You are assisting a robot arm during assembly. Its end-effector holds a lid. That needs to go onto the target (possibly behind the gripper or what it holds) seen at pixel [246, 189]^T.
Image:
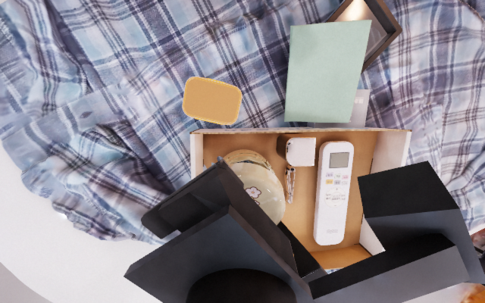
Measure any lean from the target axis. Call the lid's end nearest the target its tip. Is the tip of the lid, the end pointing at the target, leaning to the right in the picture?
Yes

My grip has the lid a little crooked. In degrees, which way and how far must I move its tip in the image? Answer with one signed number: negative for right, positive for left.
14°

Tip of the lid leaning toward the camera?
Yes

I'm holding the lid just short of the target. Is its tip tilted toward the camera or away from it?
Toward the camera.

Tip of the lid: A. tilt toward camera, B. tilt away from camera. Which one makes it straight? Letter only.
B

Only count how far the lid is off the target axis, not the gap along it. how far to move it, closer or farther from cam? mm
farther, 3.1 mm

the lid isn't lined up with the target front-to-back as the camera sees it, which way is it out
forward, toward the camera

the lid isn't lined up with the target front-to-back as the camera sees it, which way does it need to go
back, away from the camera

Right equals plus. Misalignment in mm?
-3.3 mm

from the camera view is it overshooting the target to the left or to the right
to the left

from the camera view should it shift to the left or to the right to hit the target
to the right
